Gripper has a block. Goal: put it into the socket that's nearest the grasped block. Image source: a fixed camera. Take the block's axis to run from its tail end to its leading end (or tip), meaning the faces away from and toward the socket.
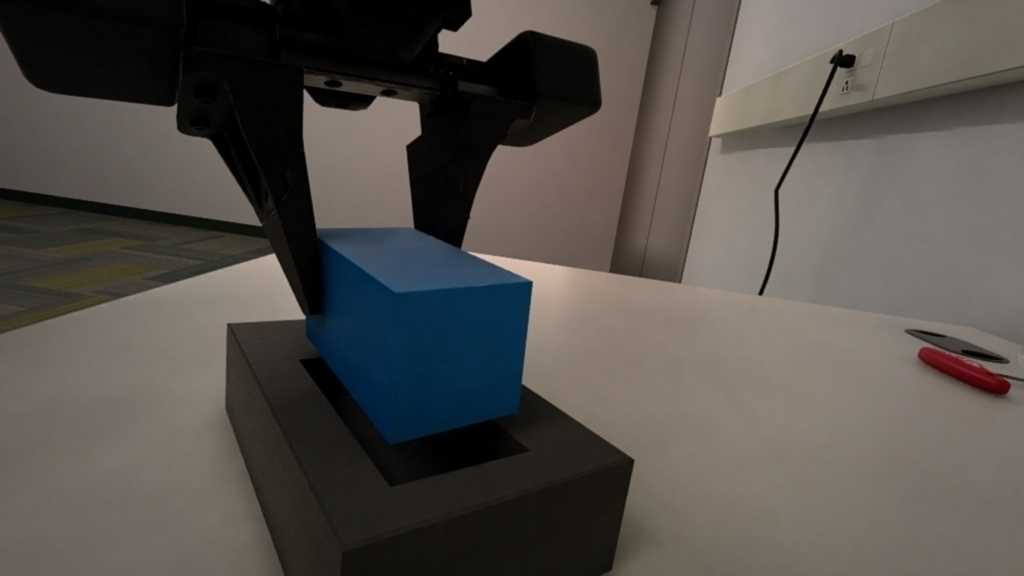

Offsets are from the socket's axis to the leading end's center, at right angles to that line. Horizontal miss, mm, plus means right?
-1.2 mm

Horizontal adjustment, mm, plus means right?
1.2 mm

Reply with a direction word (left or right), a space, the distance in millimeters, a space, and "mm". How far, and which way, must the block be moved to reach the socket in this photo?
right 1.2 mm

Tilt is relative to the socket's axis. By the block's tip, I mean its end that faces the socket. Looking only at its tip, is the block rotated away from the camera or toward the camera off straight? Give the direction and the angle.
Away from the camera, 2°

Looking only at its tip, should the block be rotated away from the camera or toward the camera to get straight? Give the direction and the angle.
Toward the camera, 2°

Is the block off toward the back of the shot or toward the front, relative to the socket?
Toward the back

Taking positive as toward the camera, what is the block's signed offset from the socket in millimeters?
-9.7 mm

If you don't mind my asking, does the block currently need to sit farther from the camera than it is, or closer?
closer

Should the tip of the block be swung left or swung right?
It should be swung left.
